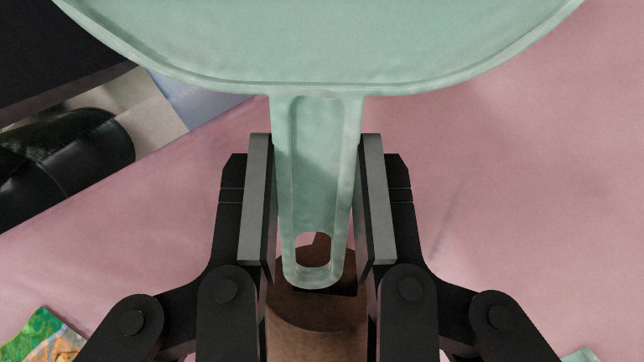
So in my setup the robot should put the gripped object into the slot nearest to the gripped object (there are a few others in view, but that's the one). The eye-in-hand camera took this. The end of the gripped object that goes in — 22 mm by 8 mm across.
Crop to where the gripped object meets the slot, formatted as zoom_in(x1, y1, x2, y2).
zoom_in(150, 32, 480, 362)
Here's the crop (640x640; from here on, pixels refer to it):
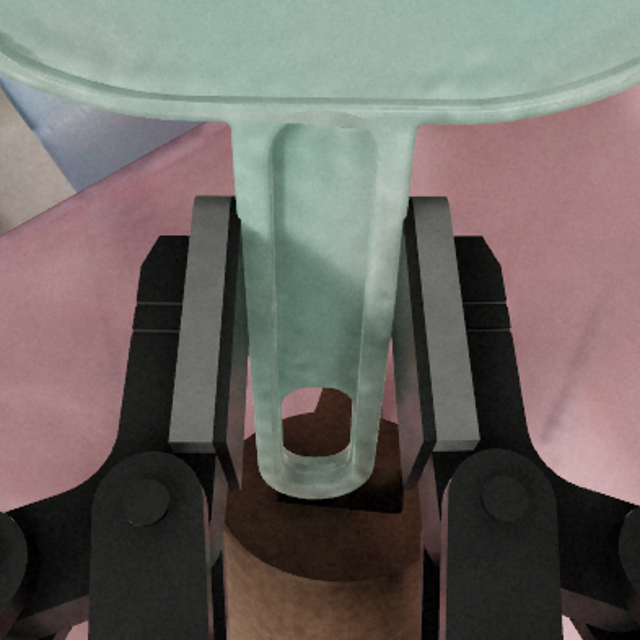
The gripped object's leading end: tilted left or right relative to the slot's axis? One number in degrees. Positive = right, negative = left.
0
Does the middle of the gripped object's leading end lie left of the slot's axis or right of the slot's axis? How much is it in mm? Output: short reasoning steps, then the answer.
Leading end at (315, 484), slot at (337, 484)
Gap along the axis ≈ 1.8 mm
Pushed straight in, it lands at (315, 491)
Its miss has a component of 21.7 px left
Scale that way ≈ 5.08 px/mm
Offset = 21.7 / 5.08 = 4.3 mm
So: 4.3 mm left
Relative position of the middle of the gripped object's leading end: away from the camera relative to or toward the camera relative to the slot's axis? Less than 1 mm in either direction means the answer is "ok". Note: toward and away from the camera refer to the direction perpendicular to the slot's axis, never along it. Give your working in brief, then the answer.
Leading end at (315, 484), slot at (337, 484)
Gap along the axis ≈ 1.8 mm
Pushed straight in, it lands at (315, 491)
Its miss has a component of 7.6 px toward the camera
Scale that way ≈ 3.63 px/mm
Offset = 7.6 / 3.63 = 2.1 mm
So: Toward
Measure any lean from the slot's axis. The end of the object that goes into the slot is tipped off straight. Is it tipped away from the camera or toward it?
away
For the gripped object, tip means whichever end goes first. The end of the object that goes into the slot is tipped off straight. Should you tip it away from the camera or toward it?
toward
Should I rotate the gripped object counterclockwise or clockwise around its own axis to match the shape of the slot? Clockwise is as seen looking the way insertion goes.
Clockwise
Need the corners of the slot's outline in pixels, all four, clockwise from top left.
(277, 457), (404, 469), (402, 514), (265, 500)
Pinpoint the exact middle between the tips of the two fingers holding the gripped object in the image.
(321, 267)
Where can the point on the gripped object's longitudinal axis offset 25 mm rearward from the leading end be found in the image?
(317, 397)
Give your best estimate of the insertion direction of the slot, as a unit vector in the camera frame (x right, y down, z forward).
[-0.03, 0.87, 0.49]
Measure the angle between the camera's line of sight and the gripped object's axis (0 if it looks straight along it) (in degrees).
36
